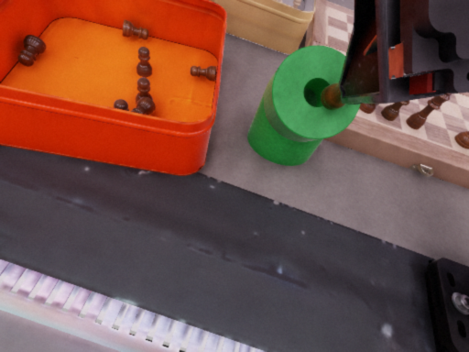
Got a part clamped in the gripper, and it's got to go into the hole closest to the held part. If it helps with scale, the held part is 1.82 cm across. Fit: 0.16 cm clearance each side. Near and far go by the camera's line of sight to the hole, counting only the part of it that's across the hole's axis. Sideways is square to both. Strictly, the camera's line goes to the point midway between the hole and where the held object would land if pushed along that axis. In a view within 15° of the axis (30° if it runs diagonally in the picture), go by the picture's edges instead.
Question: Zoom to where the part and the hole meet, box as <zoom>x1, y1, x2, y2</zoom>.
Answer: <zoom>260, 50, 360, 150</zoom>
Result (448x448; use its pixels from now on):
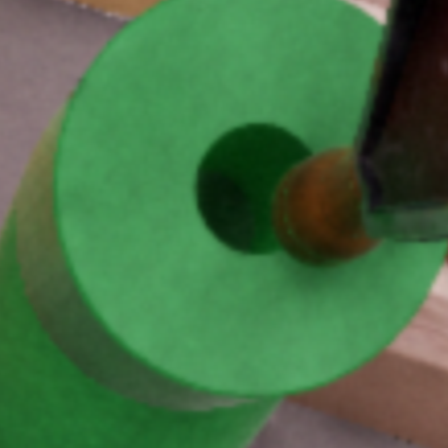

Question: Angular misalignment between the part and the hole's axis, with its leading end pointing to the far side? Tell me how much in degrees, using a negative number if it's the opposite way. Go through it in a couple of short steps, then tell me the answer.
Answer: Leading end at (322,213)
10 mm back along its center line: (348,199)
If it were straight, that would be at (349,200)
The difference has a component of 0.0 px to the near side
At about 6.24 px/mm, that's 0.0 / 6.24 = 0.0 mm
Its tail end leans asin(0.0 / 10) = 0° that way
Answer: 0

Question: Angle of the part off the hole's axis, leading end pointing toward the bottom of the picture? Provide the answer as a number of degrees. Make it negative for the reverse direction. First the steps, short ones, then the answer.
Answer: Leading end at (322,213)
10 mm back along its center line: (348,199)
If it were straight, that would be at (349,200)
The difference has a component of 0.4 px toward the top of the picture
At about 6.37 px/mm, that's 0.4 / 6.37 = 0.1 mm
Its tail end leans asin(0.1 / 10) = 1° that way, so its leading end points toward the bottom of the picture
Answer: +1

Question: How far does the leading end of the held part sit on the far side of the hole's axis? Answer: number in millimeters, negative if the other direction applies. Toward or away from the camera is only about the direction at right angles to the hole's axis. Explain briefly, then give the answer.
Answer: Leading end at (322,213), hole at (258,189)
Gap along the axis ≈ 1.8 mm
Pushed straight in, it lands at (317,216)
Its miss has a component of 40.6 px to the far side
Scale that way ≈ 5.92 px/mm
Offset = 40.6 / 5.92 = 6.9 mm
Answer: +6.9

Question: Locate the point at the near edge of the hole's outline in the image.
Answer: (202,220)

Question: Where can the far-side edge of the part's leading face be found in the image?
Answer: (369,187)

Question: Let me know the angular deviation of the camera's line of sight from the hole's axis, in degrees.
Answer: 24°

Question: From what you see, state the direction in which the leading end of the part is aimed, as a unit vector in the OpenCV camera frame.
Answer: [-0.07, -0.06, 1.00]

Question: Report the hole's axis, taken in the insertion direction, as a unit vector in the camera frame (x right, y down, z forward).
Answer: [-0.08, -0.06, 1.00]
